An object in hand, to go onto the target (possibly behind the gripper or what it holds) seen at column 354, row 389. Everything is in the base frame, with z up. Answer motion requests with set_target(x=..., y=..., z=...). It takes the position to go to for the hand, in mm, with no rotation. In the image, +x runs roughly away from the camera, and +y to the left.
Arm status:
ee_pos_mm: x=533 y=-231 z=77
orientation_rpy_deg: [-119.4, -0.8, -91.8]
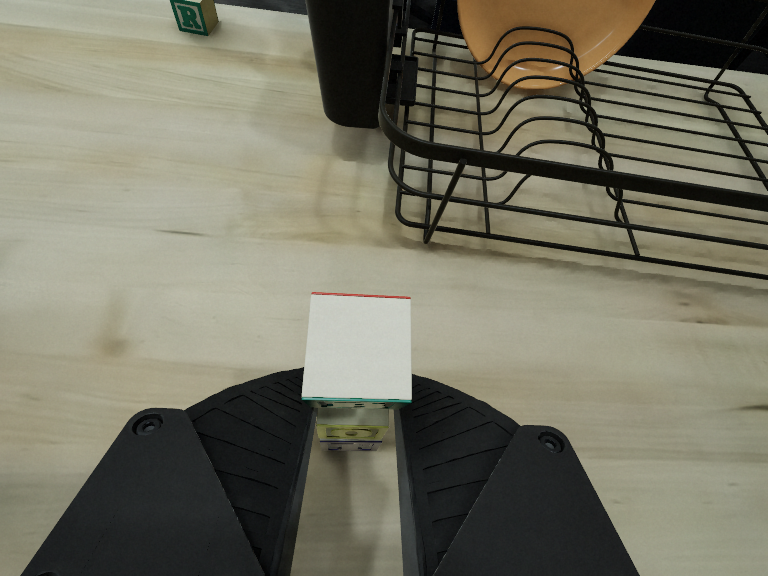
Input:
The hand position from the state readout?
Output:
x=533 y=-231 z=77
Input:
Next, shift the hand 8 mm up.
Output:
set_target(x=533, y=-231, z=85)
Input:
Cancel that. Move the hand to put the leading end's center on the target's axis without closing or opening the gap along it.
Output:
set_target(x=533, y=-232, z=77)
